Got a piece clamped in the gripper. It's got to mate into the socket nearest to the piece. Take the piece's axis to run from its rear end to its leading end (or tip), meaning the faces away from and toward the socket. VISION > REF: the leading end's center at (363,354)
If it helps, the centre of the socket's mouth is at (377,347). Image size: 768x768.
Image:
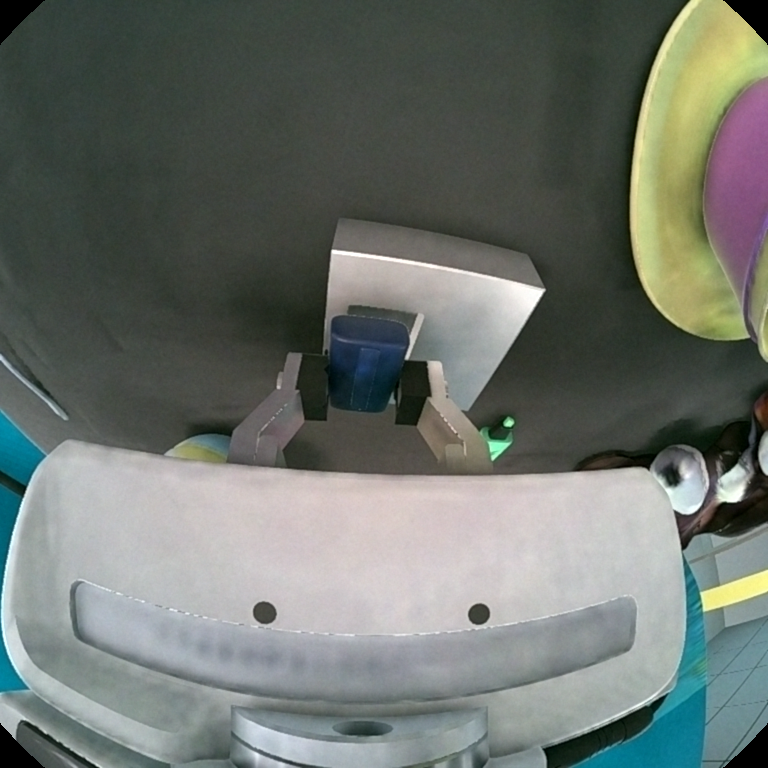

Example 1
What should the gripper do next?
Tilt the piece's rear end 2 degrees further from the camera, pivoting on its leading end. Move the piece 5 mm to the right and 3 mm further from the camera. Then push it straight in.

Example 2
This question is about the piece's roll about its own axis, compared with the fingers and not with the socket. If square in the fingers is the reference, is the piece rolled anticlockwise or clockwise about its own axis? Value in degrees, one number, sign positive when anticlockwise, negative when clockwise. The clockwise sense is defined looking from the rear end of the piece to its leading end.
-3

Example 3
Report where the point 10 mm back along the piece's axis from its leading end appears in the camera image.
(362,376)

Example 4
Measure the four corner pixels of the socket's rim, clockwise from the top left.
(348,303), (425,314), (400,382), (338,375)

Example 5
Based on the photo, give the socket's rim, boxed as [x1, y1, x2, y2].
[338, 303, 425, 382]

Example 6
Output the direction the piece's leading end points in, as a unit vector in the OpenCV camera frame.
[0.00, -0.78, 0.63]

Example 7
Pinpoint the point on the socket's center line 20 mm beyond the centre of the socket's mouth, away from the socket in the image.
(377,390)

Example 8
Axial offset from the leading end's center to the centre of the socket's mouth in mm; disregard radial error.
7 mm

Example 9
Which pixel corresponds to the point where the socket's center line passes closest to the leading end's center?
(377,361)

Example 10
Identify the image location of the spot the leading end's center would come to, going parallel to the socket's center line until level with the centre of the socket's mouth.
(364,340)
